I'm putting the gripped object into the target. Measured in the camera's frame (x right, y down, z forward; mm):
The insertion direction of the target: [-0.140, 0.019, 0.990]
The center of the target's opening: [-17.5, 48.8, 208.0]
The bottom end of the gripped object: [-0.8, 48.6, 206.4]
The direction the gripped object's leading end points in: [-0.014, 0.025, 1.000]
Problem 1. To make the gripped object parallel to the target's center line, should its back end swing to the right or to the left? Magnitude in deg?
right, 7°

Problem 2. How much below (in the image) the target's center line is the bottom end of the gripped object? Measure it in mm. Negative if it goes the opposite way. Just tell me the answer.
0

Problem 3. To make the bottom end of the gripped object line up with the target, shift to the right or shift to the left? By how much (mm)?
left, 16 mm
